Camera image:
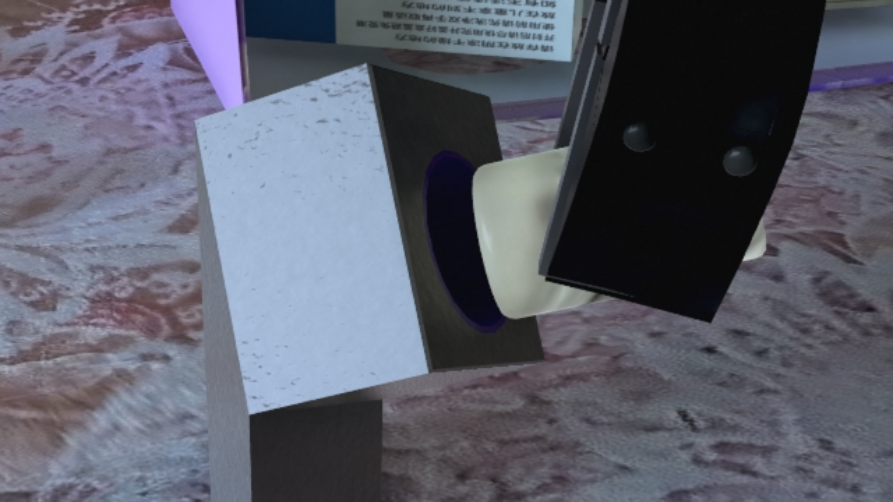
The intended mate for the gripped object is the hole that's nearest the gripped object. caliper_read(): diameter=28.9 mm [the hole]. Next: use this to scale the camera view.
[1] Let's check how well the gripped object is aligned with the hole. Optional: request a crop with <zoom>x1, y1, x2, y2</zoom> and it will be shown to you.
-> <zoom>240, 110, 590, 460</zoom>
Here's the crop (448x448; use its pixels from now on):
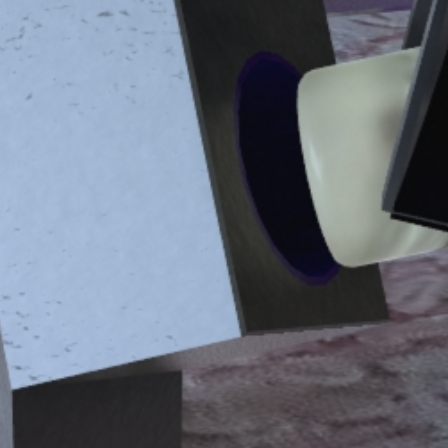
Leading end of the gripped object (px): (318, 171)
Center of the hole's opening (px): (293, 167)
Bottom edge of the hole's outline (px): (322, 276)
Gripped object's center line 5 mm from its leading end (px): (356, 163)
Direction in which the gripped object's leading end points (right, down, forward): [-0.97, 0.20, 0.16]
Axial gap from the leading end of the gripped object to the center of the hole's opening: 4 mm
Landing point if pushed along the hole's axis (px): (292, 178)

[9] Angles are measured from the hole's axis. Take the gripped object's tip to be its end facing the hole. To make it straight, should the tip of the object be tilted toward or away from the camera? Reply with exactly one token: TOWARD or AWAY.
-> AWAY

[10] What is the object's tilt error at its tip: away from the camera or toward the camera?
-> The tip is off by 16° toward the camera.

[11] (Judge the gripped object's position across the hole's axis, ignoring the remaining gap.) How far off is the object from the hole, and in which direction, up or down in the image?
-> 1 mm down

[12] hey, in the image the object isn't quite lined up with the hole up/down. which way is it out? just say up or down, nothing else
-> down

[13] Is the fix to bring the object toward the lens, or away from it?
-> Away from the lens, 1 mm.

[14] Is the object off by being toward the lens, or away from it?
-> Toward the lens, 1 mm.
